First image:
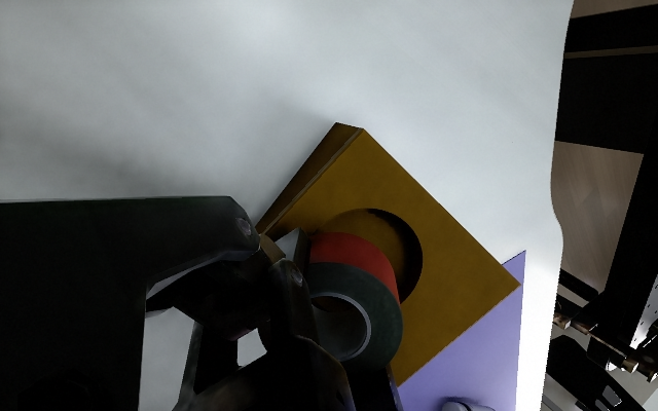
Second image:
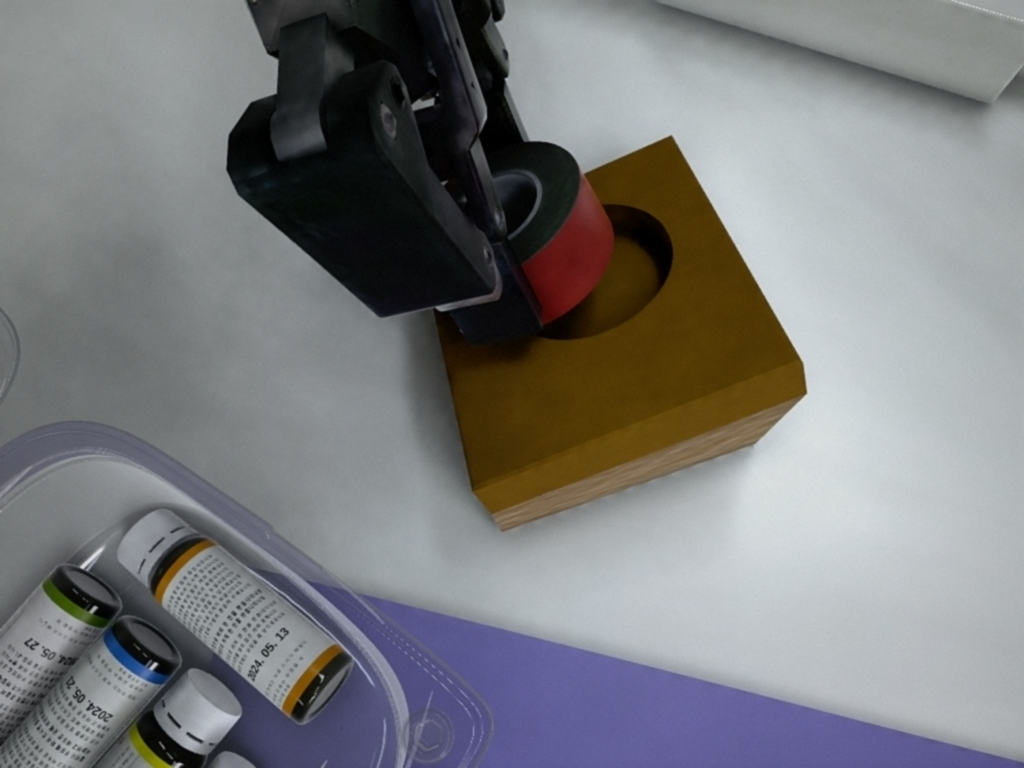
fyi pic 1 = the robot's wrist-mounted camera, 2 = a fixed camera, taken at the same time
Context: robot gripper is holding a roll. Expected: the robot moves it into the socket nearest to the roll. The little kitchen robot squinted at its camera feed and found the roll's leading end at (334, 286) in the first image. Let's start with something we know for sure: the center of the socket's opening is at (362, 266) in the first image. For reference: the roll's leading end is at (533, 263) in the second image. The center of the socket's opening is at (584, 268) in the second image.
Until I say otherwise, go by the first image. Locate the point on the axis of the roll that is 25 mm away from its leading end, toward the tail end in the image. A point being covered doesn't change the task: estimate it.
(329, 327)
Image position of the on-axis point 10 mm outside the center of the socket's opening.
(365, 277)
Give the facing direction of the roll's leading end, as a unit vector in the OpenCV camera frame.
[0.09, -0.32, 0.94]
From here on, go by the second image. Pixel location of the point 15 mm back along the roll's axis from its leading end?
(511, 231)
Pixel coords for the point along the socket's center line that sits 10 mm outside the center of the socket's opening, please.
(574, 246)
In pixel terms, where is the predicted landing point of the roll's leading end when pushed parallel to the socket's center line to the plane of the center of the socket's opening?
(539, 275)
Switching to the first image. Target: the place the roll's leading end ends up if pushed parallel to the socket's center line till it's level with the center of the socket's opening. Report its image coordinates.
(333, 280)
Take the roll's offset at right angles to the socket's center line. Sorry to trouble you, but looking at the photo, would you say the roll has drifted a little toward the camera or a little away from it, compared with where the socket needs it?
away
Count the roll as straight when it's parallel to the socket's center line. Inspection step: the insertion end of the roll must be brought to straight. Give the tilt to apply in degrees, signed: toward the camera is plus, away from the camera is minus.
-3°
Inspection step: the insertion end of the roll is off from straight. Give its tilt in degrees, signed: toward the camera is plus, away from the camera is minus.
3°
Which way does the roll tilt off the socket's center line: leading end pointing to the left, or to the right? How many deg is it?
right, 6°
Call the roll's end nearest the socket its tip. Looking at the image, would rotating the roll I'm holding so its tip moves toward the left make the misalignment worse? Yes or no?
No
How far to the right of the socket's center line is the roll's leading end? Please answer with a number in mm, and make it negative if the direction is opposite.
-13.5
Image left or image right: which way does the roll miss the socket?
Image left
